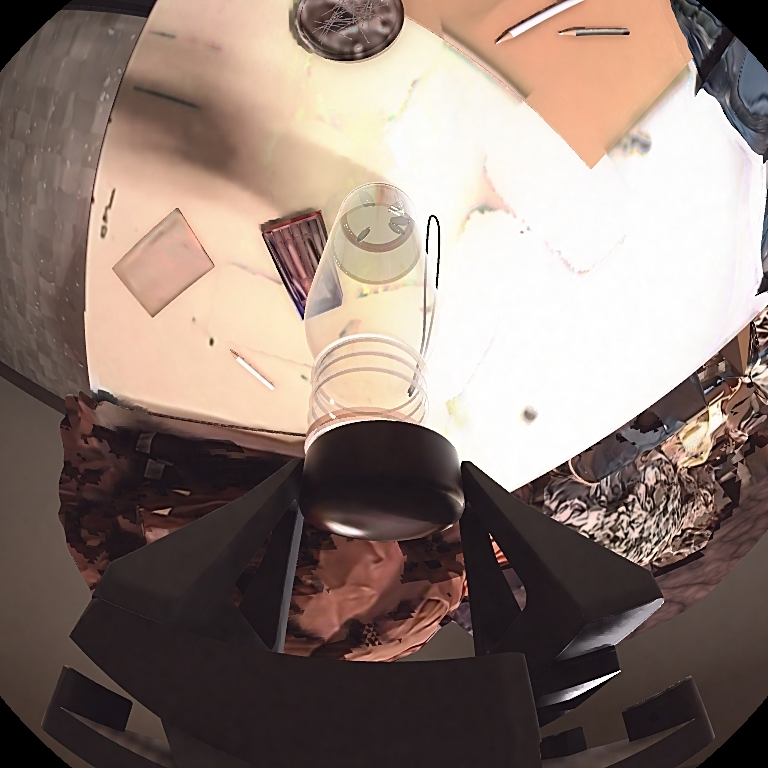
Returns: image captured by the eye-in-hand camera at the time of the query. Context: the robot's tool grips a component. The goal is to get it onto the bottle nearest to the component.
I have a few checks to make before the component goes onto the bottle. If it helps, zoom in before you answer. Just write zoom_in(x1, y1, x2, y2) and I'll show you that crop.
zoom_in(190, 340, 490, 640)
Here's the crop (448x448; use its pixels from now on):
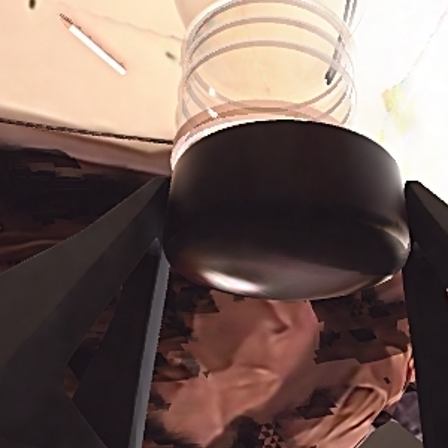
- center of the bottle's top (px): [264, 173]
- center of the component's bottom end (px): [287, 187]
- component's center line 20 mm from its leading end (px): [285, 266]
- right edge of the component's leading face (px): [399, 188]
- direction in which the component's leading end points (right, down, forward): [0.01, -0.73, 0.69]
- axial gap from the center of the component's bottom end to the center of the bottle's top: 5.3 mm
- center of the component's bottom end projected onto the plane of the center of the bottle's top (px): [287, 168]
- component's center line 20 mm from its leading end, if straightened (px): [286, 265]

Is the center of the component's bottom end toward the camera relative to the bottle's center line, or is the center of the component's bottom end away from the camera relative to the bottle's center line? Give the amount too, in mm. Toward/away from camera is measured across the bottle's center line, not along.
toward, 2.8 mm

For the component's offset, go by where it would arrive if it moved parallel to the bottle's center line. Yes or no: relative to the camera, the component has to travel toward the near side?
No

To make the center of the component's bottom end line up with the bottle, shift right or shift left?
left

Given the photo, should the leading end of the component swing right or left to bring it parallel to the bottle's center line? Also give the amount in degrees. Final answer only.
left, 1°
